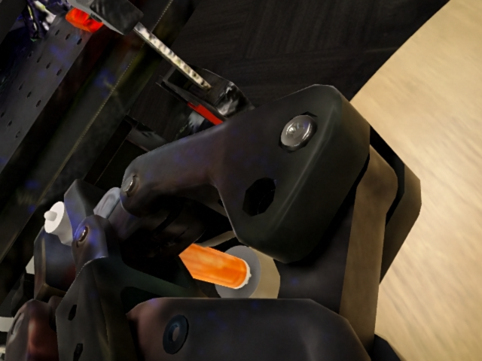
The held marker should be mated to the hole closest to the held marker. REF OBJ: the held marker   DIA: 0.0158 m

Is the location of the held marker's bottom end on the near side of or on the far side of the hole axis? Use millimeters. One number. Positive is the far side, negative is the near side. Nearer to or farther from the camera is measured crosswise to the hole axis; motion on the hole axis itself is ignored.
-5.5
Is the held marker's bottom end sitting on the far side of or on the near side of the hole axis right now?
Near side
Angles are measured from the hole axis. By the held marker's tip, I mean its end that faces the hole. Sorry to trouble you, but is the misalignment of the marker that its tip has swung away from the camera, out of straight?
No
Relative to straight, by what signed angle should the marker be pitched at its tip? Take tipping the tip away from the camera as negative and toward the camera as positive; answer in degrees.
-2°
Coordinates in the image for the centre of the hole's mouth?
(236, 273)
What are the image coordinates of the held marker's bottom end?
(242, 275)
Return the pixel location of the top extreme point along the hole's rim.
(241, 258)
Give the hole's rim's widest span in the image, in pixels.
32
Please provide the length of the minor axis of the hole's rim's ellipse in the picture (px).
25
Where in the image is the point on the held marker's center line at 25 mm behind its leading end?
(213, 266)
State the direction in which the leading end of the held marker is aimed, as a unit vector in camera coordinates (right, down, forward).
[0.58, 0.37, 0.73]
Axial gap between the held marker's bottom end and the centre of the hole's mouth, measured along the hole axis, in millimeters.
1.6 mm
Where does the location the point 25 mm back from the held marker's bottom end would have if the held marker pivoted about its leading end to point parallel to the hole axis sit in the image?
(215, 266)
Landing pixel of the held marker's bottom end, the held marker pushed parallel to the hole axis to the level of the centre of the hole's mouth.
(244, 275)
